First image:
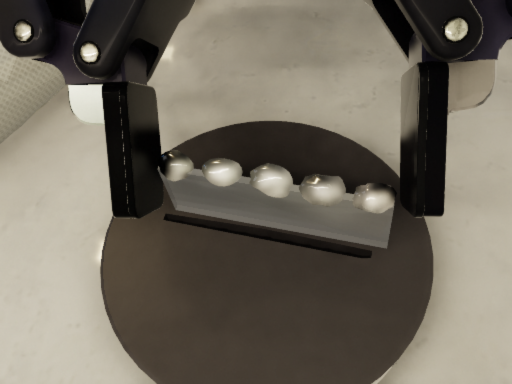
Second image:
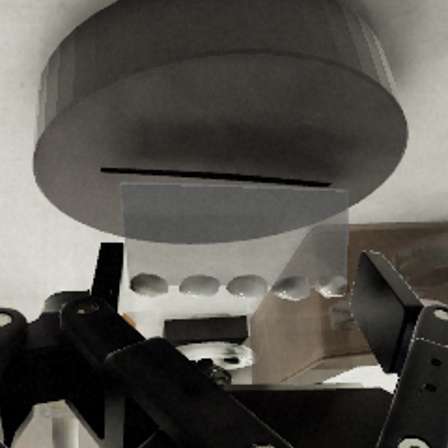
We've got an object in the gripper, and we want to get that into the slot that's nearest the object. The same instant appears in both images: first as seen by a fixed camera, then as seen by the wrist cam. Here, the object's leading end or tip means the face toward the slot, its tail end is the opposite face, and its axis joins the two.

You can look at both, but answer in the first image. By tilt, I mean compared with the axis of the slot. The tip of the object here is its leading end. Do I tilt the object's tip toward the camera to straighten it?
Yes.

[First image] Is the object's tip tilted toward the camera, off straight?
No.

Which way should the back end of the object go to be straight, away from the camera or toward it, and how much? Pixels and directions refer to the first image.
Away from the camera, 8 degrees.

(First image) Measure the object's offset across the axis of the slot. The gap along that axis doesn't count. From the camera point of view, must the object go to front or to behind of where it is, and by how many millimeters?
To front, 0.6 mm

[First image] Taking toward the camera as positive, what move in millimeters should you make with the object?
0.6 mm

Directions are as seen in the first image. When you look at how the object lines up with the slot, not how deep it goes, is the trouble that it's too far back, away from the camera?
Yes

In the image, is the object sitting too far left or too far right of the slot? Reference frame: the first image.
Right

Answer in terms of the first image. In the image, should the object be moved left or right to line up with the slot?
Left
